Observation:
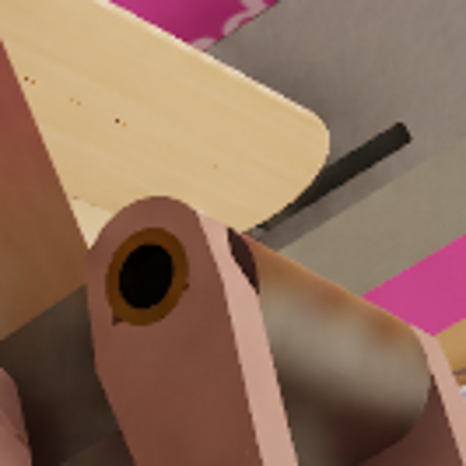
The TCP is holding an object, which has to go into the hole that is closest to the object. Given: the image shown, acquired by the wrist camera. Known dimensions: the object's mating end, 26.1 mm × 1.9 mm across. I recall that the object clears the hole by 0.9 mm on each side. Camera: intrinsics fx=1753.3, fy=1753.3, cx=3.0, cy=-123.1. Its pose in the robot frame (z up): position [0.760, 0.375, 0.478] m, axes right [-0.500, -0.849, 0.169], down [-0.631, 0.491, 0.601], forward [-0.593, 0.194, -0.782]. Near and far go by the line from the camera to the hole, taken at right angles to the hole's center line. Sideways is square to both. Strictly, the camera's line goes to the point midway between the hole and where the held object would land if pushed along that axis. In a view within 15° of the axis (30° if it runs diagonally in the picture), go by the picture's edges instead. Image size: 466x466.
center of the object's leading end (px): (289, 197)
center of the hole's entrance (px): (327, 180)
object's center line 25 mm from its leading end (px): (198, 154)
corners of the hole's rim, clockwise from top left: (244, 218), (402, 119), (414, 140), (254, 239)
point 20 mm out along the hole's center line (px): (274, 147)
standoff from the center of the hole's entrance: 9 mm
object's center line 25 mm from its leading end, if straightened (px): (215, 156)
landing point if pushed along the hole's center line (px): (311, 210)

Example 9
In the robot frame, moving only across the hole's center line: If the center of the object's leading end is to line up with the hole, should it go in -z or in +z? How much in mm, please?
3 mm -z

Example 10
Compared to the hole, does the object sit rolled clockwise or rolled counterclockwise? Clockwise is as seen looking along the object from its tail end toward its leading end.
counterclockwise

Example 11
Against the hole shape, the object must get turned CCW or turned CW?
CW

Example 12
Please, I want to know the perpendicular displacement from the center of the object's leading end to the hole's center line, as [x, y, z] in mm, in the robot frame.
[1.3, -4.1, -2.6]

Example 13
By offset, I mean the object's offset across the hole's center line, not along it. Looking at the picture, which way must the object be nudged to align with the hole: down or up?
Up

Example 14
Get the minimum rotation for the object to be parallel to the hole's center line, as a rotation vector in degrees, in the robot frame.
[2, -4, -5]

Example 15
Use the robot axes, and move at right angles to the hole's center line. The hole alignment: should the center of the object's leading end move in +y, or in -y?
-y

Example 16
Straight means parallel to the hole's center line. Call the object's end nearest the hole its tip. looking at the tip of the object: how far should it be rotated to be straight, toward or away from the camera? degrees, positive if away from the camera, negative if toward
+6°

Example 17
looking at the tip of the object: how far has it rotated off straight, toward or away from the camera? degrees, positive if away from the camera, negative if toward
-6°
